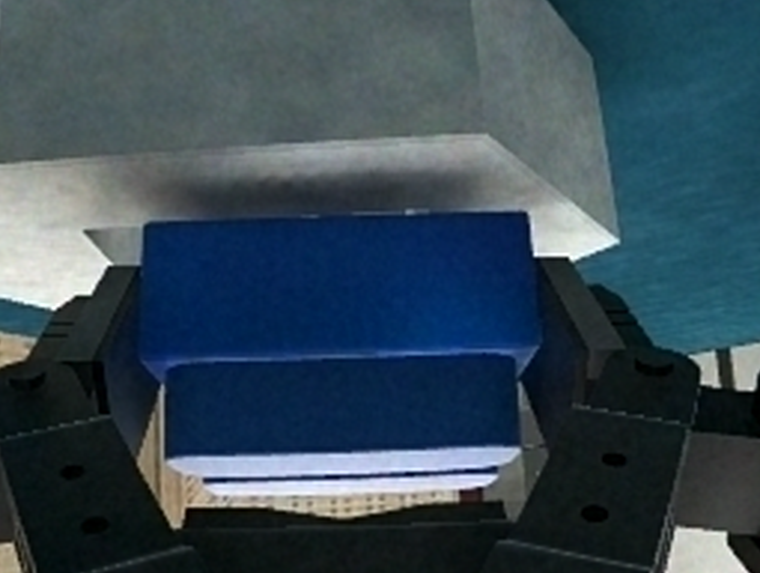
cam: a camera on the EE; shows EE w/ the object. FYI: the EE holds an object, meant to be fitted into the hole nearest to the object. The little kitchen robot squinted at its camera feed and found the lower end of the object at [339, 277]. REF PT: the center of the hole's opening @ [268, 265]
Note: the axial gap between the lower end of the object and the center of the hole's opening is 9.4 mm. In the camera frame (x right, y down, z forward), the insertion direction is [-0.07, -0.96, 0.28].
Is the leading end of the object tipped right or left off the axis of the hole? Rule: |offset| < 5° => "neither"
neither

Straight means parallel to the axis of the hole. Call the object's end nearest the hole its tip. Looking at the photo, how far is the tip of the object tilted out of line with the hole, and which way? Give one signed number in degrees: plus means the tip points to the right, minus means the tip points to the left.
1.9°

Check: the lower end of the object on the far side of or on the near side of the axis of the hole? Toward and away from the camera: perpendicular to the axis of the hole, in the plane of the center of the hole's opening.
Near side

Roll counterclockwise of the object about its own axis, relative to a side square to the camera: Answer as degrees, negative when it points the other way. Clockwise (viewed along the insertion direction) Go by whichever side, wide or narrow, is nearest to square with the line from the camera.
0.8

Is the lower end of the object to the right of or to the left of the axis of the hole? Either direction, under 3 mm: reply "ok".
Right

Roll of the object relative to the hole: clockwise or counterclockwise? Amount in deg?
0.0°

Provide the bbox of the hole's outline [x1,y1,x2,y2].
[80, 208, 430, 306]

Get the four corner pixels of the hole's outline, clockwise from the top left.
[80, 229], [430, 208], [411, 292], [152, 306]

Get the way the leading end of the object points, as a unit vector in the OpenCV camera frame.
[-0.04, -0.93, 0.36]

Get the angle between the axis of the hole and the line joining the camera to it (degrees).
75.0

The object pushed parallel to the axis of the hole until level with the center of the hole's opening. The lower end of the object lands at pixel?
[336, 227]
